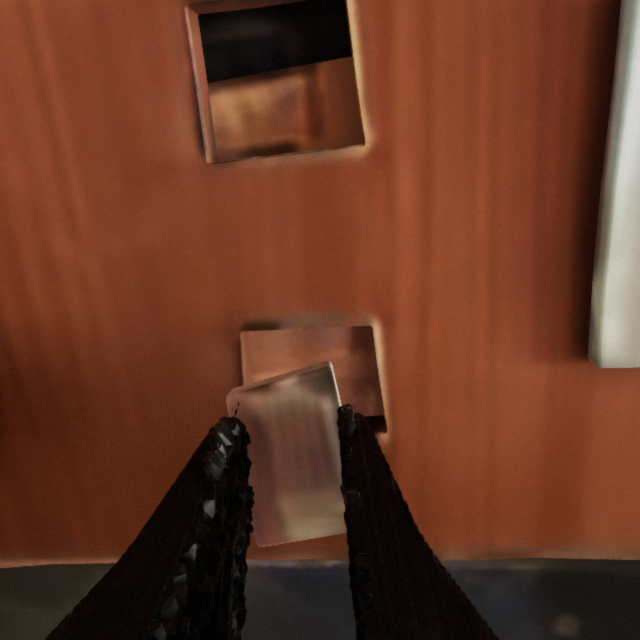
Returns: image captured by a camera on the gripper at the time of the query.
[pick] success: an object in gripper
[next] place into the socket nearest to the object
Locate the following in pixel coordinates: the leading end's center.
(295, 449)

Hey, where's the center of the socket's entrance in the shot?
(309, 383)

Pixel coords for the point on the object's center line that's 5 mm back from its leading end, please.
(293, 458)

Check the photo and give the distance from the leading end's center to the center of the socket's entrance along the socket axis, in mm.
28.5 mm

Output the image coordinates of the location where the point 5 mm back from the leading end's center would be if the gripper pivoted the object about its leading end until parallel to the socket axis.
(292, 463)

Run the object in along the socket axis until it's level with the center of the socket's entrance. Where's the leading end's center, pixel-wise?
(308, 386)

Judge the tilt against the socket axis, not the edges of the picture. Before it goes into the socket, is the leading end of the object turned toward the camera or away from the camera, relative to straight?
away

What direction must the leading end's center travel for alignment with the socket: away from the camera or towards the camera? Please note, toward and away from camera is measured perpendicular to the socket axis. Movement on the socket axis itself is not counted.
Towards
